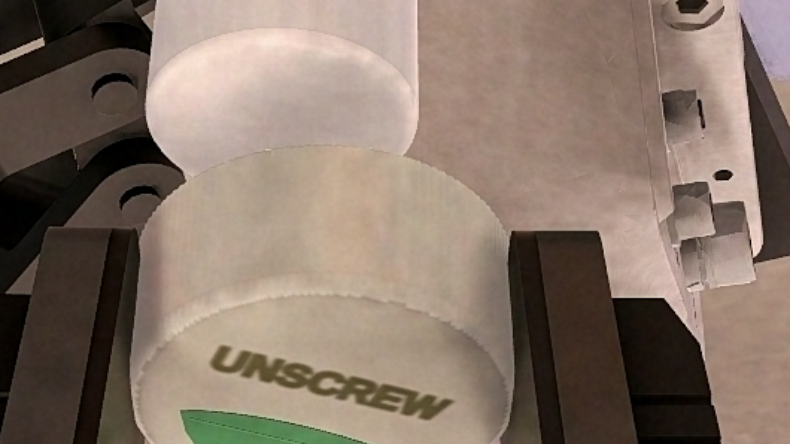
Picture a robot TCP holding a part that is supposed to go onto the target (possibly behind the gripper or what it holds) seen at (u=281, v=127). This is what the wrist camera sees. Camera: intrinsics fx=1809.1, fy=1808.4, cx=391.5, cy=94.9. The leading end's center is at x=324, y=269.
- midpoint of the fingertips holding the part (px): x=323, y=366
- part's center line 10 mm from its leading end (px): x=323, y=366
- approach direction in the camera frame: [0.01, -0.78, 0.62]
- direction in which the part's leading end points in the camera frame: [-0.01, -0.72, 0.69]
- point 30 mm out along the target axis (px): x=265, y=428
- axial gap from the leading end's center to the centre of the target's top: 15 mm
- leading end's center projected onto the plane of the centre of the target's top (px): x=329, y=128

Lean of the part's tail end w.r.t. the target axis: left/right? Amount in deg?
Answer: 1 deg right

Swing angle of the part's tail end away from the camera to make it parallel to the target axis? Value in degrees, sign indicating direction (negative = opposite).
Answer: 5

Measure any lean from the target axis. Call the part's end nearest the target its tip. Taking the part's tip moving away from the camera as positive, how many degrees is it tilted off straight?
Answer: 5°
